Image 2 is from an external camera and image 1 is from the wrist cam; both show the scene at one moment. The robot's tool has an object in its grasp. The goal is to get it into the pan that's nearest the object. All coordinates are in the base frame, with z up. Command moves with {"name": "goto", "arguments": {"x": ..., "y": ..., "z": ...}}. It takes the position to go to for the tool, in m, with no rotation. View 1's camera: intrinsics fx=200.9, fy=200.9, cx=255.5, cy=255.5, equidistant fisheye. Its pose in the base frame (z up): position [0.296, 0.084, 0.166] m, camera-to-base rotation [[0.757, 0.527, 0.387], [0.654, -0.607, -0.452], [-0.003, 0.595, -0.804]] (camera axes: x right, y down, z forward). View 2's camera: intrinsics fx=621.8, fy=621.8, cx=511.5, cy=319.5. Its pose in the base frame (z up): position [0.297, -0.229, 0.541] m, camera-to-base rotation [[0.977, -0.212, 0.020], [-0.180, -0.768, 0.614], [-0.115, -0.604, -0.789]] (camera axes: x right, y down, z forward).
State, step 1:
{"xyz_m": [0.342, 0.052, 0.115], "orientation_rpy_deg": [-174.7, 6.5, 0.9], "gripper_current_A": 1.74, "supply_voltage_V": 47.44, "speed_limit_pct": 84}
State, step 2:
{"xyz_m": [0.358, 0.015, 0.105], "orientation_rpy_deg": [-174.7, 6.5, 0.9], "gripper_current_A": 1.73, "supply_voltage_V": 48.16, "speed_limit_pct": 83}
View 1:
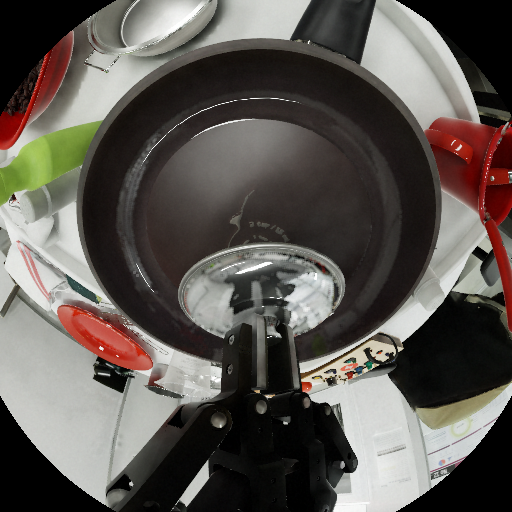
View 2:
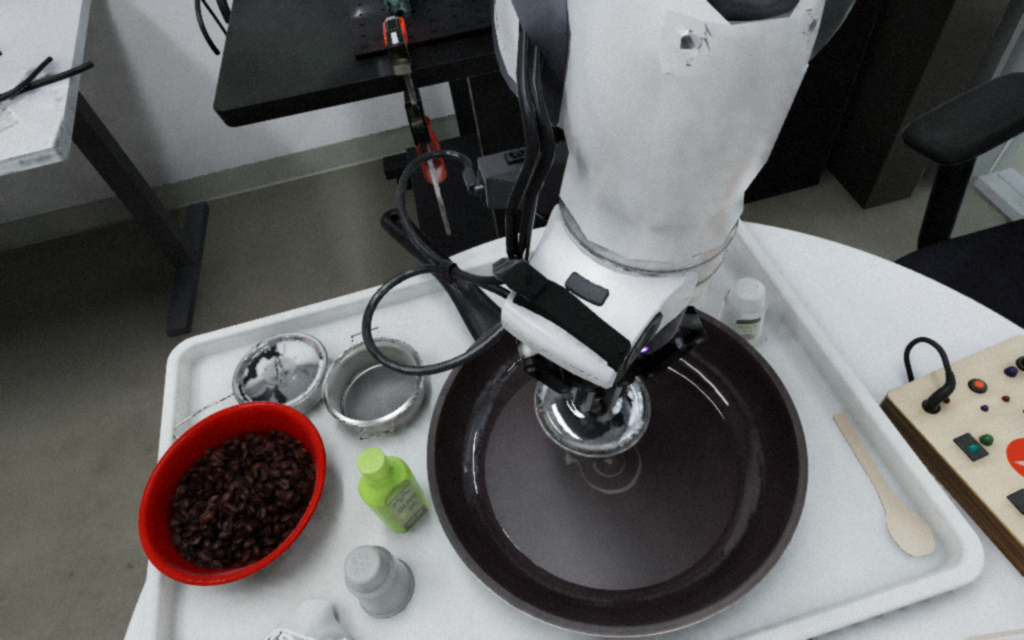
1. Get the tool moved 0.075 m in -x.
{"name": "goto", "arguments": {"x": 0.283, "y": 0.015, "z": 0.105}}
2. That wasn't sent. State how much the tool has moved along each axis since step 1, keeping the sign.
[0.016, -0.037, -0.010]
